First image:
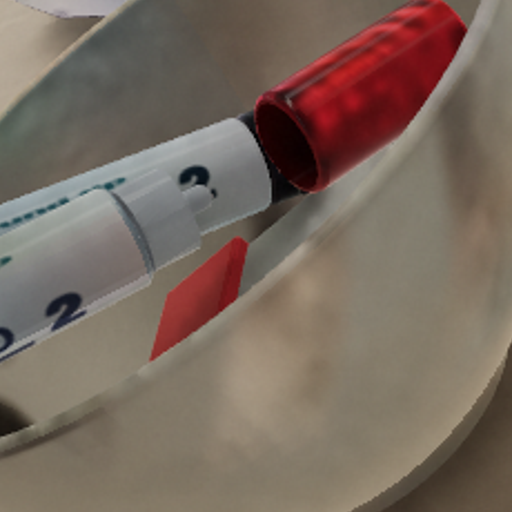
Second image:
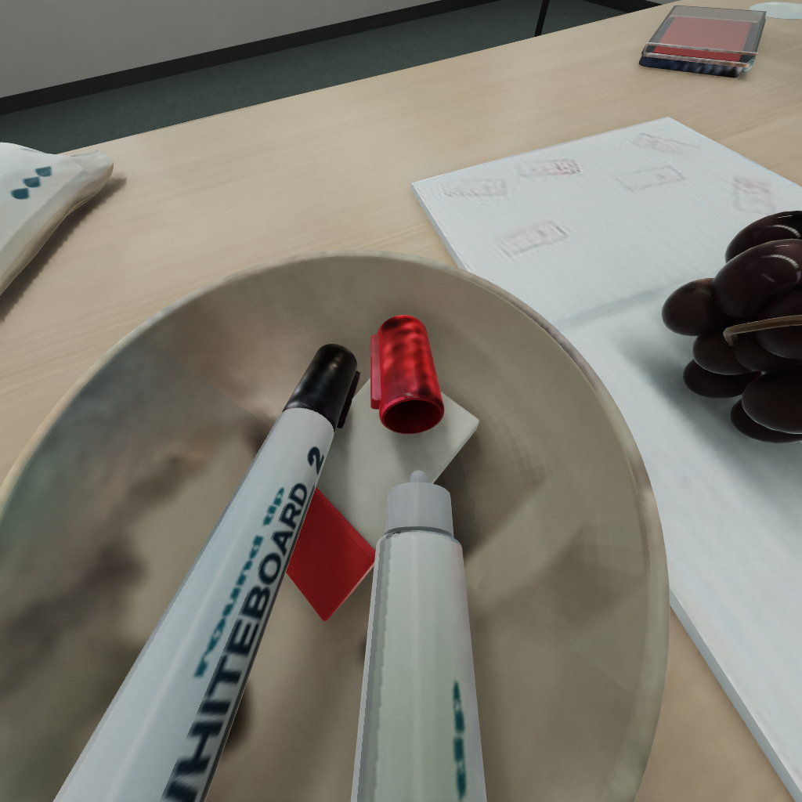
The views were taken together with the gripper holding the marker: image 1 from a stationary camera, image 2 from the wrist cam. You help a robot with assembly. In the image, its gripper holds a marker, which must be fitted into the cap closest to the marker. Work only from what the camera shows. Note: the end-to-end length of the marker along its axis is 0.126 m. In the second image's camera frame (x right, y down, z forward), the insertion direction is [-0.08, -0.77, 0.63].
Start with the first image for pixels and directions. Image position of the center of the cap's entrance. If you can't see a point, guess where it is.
(286, 146)
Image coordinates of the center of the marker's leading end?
(210, 192)
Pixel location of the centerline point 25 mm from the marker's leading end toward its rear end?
(42, 278)
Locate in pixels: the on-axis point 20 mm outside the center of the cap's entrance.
(171, 223)
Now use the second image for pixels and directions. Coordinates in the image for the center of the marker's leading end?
(418, 471)
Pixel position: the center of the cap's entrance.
(412, 418)
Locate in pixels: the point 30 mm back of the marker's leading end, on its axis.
(418, 702)
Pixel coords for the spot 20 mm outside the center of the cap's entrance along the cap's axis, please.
(423, 508)
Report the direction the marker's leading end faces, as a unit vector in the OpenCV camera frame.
[0.05, -0.73, 0.68]
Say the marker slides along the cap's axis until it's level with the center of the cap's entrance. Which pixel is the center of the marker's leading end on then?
(411, 416)
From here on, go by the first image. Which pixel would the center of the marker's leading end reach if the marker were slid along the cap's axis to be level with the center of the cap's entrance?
(284, 143)
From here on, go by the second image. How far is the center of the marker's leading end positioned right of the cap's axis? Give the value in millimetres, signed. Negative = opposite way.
0
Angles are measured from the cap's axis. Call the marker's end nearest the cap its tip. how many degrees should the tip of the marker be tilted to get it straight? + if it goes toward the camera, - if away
+4°
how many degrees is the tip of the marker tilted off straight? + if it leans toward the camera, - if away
-4°
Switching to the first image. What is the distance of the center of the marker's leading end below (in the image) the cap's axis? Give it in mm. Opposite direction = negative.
-1
